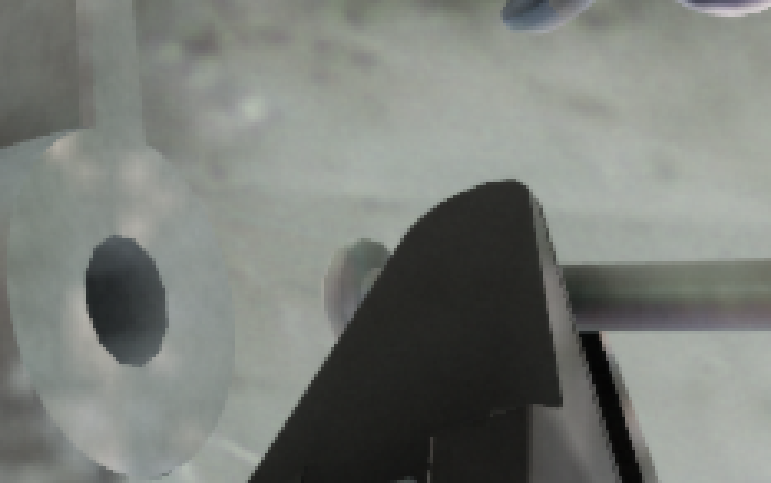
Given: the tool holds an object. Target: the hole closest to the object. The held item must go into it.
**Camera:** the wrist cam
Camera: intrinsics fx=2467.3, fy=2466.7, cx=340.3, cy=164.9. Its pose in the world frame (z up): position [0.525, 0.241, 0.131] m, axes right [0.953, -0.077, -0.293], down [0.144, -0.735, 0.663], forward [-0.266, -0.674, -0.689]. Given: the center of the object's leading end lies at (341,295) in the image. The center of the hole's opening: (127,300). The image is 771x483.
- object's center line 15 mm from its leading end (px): (536,291)
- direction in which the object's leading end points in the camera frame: [-0.73, 0.05, 0.68]
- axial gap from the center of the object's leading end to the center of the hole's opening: 13.8 mm
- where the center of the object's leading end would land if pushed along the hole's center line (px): (162,333)
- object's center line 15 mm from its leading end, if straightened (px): (556,249)

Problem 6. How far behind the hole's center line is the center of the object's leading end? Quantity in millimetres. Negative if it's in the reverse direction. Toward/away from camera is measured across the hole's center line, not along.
+2.8

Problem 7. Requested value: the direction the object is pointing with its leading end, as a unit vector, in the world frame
[-0.87, -0.44, -0.22]

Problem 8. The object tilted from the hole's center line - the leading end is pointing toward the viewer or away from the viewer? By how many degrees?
away, 10°

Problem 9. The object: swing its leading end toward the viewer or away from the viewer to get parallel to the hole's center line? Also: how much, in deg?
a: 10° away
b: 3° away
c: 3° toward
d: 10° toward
d

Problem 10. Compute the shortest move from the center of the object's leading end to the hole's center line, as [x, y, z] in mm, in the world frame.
[-1.7, 3.3, 0.7]

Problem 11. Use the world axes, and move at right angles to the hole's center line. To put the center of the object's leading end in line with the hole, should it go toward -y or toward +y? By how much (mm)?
+y, 3.3 mm

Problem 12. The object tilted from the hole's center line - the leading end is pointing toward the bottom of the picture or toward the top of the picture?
up

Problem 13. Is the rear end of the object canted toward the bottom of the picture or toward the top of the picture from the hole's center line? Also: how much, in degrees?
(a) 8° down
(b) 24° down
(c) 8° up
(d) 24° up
a
